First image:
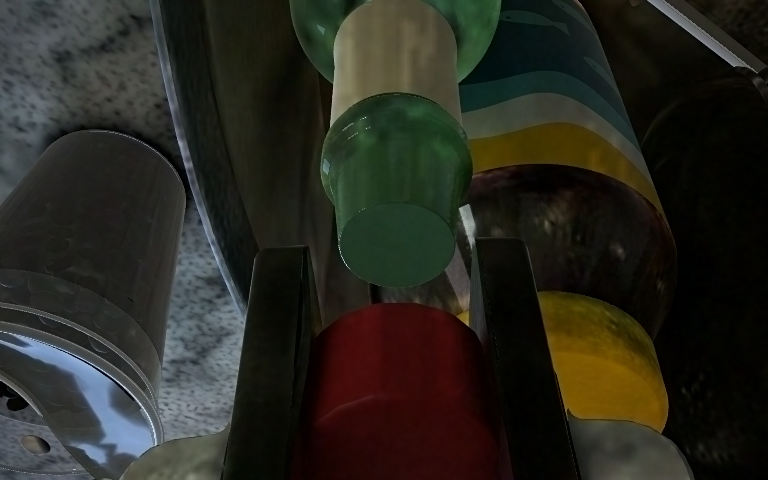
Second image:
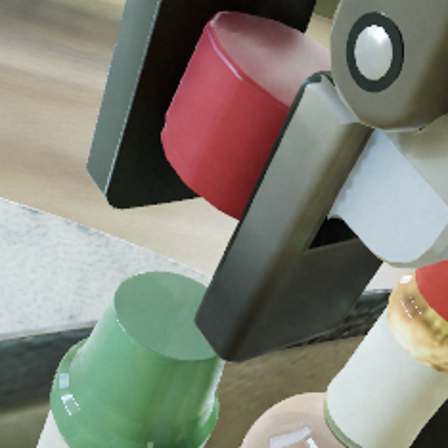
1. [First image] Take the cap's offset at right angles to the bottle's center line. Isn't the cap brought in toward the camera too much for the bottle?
Yes
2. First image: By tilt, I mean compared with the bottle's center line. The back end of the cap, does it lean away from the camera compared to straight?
No
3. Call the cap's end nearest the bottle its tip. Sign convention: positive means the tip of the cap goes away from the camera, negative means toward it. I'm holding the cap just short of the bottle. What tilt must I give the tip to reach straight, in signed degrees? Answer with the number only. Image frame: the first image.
-4
